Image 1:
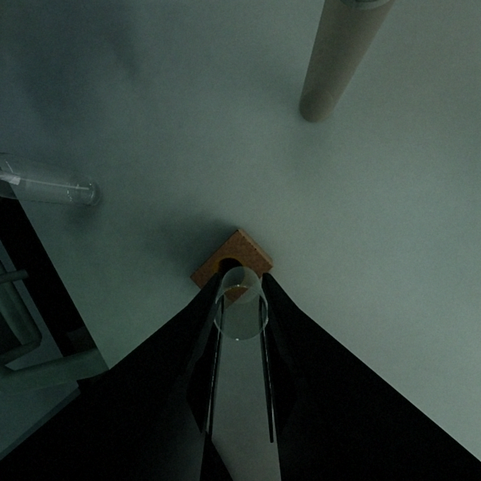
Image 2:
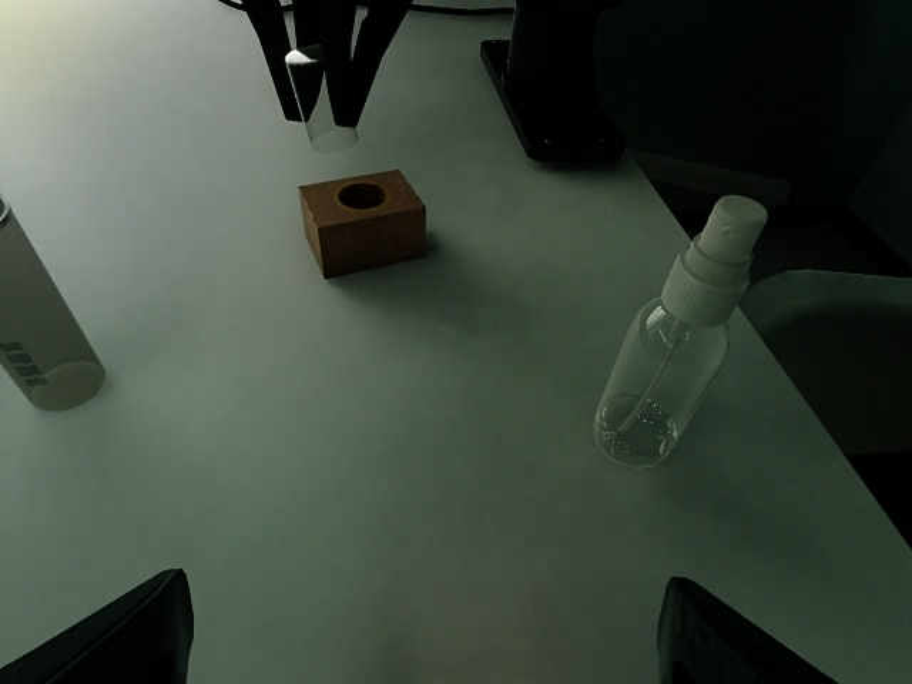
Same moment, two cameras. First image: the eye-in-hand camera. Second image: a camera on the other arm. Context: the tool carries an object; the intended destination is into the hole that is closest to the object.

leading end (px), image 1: (240, 285)
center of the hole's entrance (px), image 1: (229, 273)
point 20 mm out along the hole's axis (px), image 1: (223, 281)
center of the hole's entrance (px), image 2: (362, 195)
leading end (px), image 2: (334, 141)
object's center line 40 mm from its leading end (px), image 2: (311, 55)
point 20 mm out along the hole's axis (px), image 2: (359, 160)
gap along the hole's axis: 26.8 mm
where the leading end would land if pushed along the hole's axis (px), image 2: (339, 189)
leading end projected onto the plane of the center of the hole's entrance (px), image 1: (245, 273)
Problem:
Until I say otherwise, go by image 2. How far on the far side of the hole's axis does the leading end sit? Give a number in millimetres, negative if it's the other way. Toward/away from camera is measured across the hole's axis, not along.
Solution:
6.4
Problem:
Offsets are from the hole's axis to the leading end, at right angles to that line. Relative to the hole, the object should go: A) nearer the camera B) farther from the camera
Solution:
A
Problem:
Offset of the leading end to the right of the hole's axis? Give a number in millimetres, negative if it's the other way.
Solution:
-11.5
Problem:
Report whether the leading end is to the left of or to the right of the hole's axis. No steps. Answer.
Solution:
left
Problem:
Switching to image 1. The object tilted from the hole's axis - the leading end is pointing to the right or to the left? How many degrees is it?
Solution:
left, 8.5°
